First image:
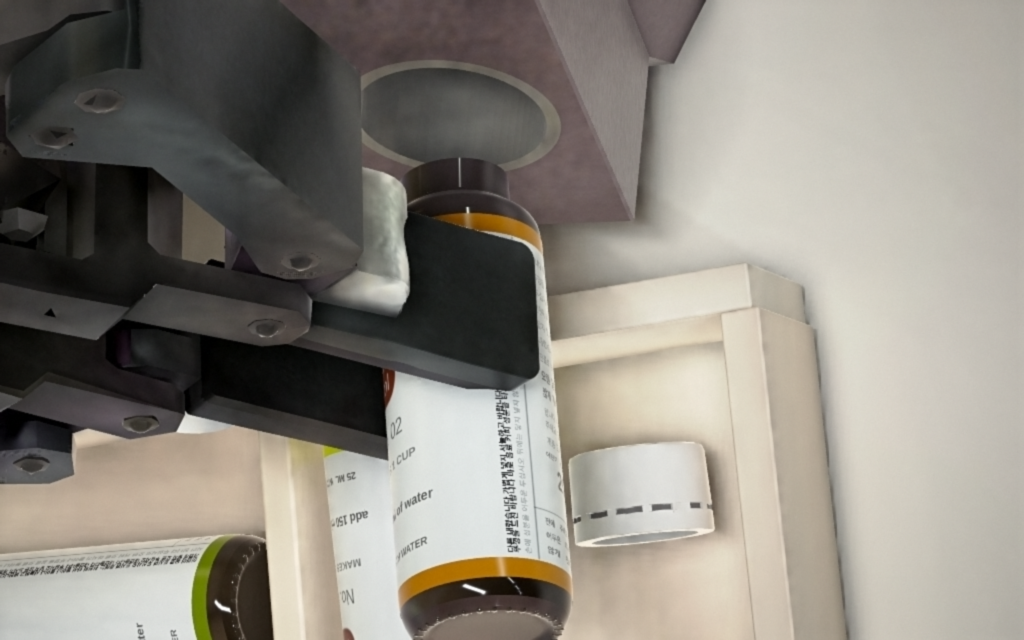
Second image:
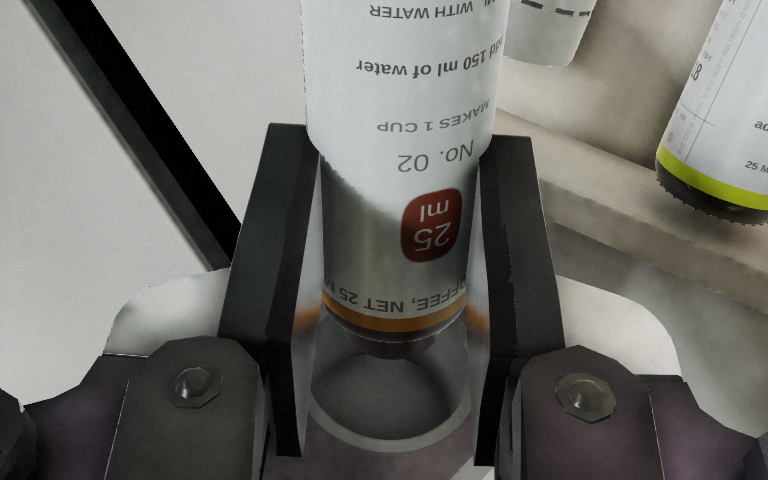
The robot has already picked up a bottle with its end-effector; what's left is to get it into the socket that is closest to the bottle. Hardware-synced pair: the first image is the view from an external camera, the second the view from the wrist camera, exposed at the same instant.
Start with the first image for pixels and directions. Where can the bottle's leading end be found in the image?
(453, 183)
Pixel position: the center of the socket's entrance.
(450, 118)
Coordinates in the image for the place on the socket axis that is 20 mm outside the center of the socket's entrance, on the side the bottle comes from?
(436, 237)
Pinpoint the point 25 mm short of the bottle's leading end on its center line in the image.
(465, 338)
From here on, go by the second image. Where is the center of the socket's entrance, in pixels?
(387, 362)
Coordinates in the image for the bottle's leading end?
(391, 321)
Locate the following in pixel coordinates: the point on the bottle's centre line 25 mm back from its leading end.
(396, 201)
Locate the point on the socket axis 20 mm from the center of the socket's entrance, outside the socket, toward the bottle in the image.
(398, 296)
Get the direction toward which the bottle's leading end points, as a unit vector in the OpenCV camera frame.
[-0.02, 0.75, 0.66]
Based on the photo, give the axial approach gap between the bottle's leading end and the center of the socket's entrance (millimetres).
10.4
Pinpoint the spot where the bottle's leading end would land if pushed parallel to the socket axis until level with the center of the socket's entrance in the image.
(386, 354)
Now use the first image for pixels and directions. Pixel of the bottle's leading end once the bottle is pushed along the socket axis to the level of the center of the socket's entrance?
(460, 122)
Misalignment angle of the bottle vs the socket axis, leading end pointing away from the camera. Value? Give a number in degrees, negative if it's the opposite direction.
-2
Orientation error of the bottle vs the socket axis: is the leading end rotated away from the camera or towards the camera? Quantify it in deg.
2 degrees towards
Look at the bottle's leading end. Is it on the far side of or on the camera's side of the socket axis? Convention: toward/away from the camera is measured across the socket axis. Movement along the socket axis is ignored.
Far side
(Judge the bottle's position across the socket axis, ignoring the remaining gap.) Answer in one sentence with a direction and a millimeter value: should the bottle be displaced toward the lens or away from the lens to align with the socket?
It should be displaced 0.6 mm toward the lens.
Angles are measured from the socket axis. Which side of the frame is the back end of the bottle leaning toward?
Right
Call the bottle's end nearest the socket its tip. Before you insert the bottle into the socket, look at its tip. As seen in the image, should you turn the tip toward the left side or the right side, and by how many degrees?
The right side, 10 degrees
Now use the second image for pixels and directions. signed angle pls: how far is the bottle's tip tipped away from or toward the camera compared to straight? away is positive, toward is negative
-9°
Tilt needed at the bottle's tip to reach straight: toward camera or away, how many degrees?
Away, 9°
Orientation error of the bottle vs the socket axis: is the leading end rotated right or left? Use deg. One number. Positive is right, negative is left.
5
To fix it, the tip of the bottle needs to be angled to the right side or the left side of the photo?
It needs to be angled to the left side.
